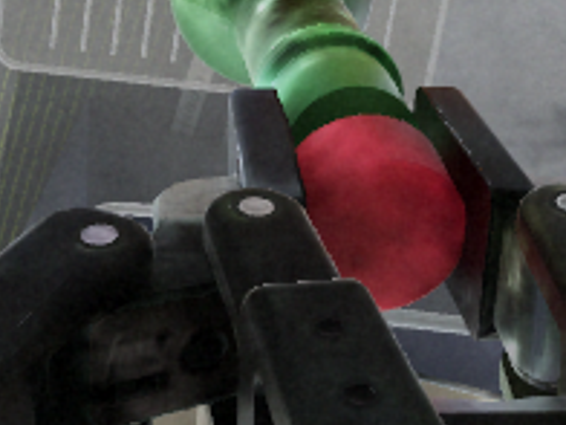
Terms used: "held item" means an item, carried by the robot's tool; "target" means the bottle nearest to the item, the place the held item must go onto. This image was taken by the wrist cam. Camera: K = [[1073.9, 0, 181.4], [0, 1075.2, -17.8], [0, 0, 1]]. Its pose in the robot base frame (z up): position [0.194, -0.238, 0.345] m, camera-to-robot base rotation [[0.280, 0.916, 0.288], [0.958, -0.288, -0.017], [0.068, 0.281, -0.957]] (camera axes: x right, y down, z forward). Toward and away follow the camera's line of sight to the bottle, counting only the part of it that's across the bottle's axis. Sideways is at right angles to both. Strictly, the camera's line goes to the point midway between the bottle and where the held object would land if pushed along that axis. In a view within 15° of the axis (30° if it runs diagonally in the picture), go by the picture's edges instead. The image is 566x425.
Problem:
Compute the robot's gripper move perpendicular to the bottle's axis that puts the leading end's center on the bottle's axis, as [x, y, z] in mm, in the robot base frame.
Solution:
[-0.8, 1.5, 0.0]

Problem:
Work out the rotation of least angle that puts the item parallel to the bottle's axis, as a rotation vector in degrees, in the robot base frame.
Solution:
[-2, -4, 0]

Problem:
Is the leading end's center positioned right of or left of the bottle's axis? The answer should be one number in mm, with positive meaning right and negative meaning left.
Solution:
-1.6

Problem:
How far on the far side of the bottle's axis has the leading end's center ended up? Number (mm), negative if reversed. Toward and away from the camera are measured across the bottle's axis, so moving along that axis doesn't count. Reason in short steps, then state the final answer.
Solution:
Leading end at (360,187), bottle at (353,150)
Gap along the axis ≈ 10.0 mm
Pushed straight on, it lands at (345,157)
Its miss has a component of 3.0 px farther from the camera
Scale that way ≈ 5.85 px/mm
Offset = 3.0 / 5.85 = 0.5 mm
So: +0.5

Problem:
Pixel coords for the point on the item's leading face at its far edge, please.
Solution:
(391,249)

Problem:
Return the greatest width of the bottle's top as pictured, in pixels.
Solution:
138 px

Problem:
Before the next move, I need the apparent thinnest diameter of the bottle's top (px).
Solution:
123 px

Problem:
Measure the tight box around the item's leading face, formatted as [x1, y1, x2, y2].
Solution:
[278, 113, 441, 256]

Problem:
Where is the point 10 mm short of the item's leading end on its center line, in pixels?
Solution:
(376,226)

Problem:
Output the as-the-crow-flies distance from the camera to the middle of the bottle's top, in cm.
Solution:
16.9 cm

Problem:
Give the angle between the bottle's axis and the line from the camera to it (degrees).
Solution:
28°

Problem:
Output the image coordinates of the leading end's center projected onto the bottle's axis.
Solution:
(368,179)

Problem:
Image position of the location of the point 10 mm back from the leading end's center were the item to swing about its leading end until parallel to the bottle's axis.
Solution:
(376,221)
